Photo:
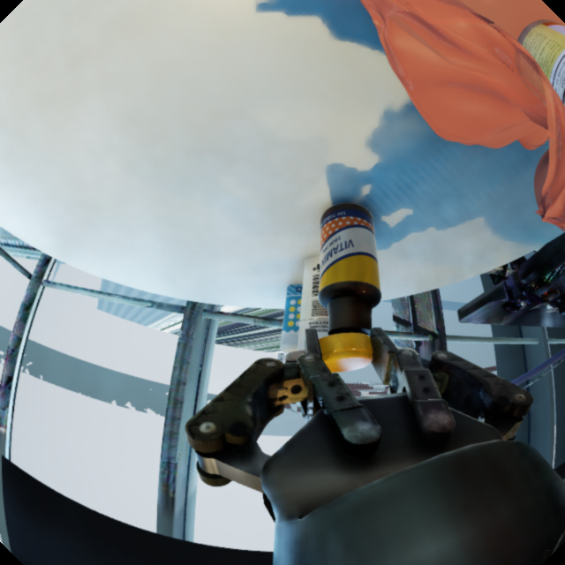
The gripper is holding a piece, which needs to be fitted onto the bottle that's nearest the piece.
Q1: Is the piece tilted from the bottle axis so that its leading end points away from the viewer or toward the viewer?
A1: away
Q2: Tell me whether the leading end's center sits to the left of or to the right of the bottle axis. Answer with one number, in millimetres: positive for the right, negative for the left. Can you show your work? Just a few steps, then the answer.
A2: Leading end at (341, 343), bottle at (349, 333)
Gap along the axis ≈ 9.6 mm
Pushed straight on, it lands at (341, 330)
Its miss has a component of 8.2 px to the left
Scale that way ≈ 1.43 px/mm
Offset = 8.2 / 1.43 = 5.7 mm
So: -5.7
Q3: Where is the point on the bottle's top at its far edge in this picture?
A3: (349, 339)
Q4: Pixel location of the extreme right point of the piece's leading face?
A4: (370, 340)
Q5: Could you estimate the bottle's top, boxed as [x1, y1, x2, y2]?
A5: [327, 327, 372, 339]
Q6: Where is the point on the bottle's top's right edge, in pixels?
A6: (372, 333)
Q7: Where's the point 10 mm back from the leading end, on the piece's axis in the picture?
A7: (342, 358)
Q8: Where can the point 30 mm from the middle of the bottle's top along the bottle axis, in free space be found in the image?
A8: (348, 375)
